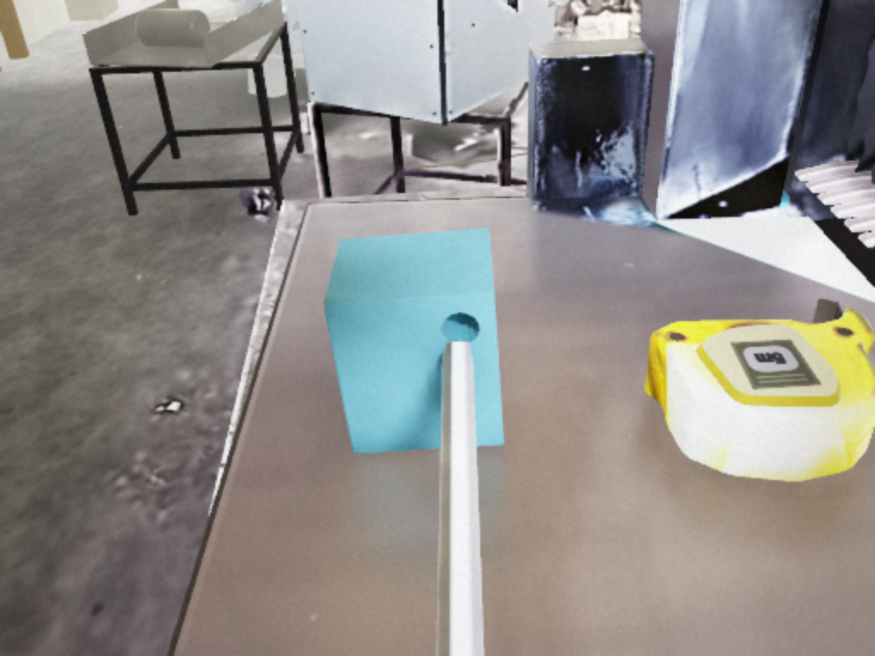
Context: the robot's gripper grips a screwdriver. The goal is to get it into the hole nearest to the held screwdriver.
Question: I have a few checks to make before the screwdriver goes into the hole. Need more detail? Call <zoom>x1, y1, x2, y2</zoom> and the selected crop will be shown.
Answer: <zoom>350, 250, 530, 430</zoom>
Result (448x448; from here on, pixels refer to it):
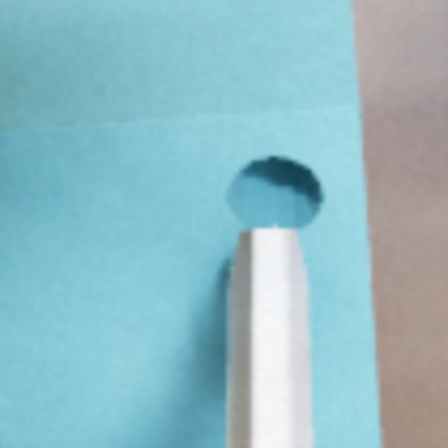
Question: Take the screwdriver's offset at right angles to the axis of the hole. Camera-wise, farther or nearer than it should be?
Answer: Farther
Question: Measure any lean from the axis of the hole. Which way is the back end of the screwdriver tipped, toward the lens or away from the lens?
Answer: Toward the lens
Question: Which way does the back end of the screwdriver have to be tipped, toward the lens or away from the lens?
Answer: Away from the lens
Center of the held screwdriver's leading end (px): [267, 230]
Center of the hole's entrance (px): [273, 196]
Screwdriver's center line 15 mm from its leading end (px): [266, 310]
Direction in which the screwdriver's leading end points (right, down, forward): [0.03, -0.52, 0.86]
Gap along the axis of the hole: 0.8 mm
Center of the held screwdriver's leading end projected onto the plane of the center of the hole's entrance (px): [267, 226]
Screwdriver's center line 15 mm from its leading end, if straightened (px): [268, 314]
